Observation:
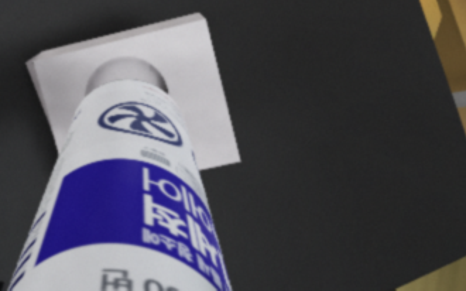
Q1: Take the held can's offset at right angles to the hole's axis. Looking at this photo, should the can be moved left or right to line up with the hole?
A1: It should be moved left.
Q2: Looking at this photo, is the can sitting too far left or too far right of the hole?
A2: It's sitting too far right.
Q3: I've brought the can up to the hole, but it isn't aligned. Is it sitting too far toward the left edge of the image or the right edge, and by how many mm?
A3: The right edge, 2.3 mm
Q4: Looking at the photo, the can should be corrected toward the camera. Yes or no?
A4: No
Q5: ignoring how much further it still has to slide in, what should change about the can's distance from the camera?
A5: make it farther
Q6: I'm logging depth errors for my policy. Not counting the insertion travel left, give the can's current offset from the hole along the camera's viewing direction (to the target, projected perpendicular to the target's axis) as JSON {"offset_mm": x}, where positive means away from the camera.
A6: {"offset_mm": -11.2}
